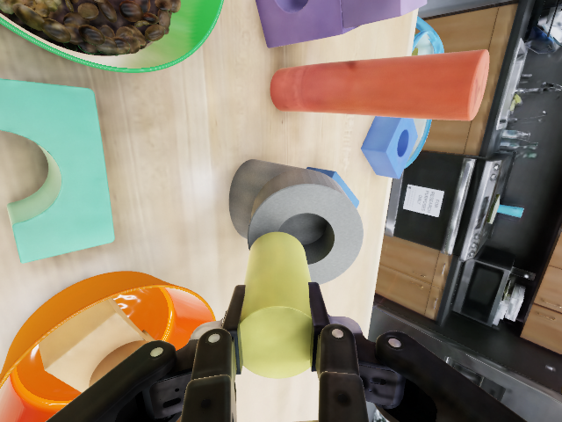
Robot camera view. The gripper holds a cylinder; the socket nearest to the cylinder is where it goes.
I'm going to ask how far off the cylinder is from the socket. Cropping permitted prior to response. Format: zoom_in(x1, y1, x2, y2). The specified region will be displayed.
zoom_in(160, 130, 430, 400)
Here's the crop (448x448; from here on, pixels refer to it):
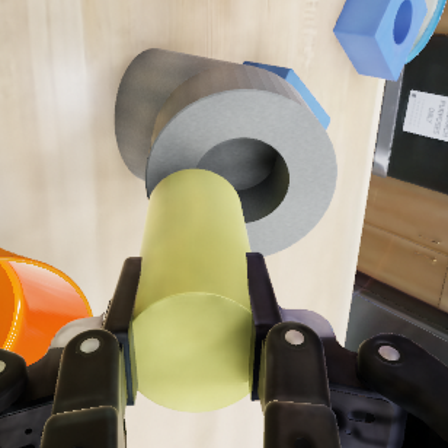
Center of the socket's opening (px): [241, 182]
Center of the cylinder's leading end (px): [194, 211]
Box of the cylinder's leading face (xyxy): [147, 168, 240, 251]
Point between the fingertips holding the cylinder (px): [194, 280]
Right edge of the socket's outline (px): [289, 177]
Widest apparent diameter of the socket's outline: 96 px
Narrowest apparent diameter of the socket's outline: 85 px
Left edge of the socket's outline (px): [193, 187]
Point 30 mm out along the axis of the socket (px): [249, 223]
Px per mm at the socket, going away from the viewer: 2.1
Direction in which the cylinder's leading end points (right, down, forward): [-0.01, -0.34, 0.94]
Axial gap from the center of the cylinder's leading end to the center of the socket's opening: 5.5 mm
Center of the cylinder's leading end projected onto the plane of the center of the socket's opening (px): [194, 204]
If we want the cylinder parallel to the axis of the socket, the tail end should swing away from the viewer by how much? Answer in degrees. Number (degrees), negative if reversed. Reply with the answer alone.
3
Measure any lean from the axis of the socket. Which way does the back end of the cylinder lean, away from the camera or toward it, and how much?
Toward the camera, 3 degrees.
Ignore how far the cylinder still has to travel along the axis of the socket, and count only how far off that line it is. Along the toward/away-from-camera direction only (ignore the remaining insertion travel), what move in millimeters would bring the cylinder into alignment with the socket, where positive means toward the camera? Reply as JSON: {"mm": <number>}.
{"mm": 8.3}
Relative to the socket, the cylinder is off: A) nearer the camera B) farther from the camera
B
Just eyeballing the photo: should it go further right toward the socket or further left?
It should go further right.
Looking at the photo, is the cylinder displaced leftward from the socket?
Yes
